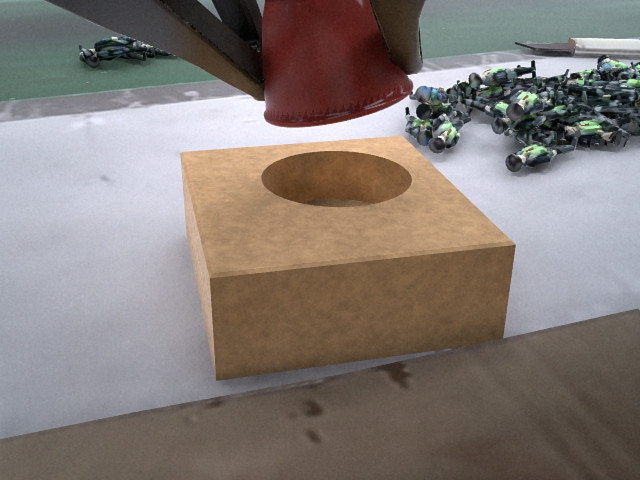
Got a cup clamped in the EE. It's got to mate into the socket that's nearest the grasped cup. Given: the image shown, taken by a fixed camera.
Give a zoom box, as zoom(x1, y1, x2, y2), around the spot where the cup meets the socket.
zoom(210, 0, 500, 290)
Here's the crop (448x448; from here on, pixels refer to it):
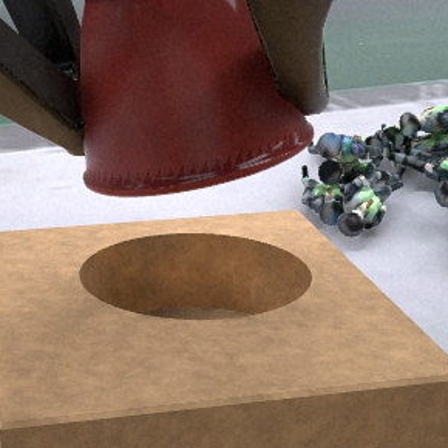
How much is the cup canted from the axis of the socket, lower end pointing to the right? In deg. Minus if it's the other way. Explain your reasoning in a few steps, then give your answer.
Lower end at (198, 158)
20 mm back along its center line: (173, 37)
If it were straight, that would be at (201, 35)
The difference has a component of 27.7 px to the left
At about 6.31 px/mm, that's 27.7 / 6.31 = 4.4 mm
Its tail end leans asin(4.4 / 20) = 13° that way, so its lower end points to the right
=> 13
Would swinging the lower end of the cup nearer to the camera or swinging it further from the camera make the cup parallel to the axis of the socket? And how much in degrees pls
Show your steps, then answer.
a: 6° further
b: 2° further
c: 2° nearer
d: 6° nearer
If it were straight, the cup would be seen about 74° from end-on
It's seen about 76° from end-on
Its tail end leans 76 - 74 = 2° further from the camera, so its lower end points nearer to the camera
=> b
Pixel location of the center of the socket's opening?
(195, 272)
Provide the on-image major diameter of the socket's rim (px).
232 px
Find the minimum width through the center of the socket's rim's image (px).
87 px
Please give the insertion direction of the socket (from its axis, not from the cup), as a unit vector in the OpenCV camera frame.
[-0.01, 0.90, 0.45]
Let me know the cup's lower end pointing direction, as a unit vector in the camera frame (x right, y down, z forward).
[0.21, 0.89, 0.39]
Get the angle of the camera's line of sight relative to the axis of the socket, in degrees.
68°
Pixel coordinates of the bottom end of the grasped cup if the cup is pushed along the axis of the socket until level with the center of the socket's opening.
(196, 273)
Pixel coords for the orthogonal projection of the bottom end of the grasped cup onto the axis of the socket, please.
(197, 158)
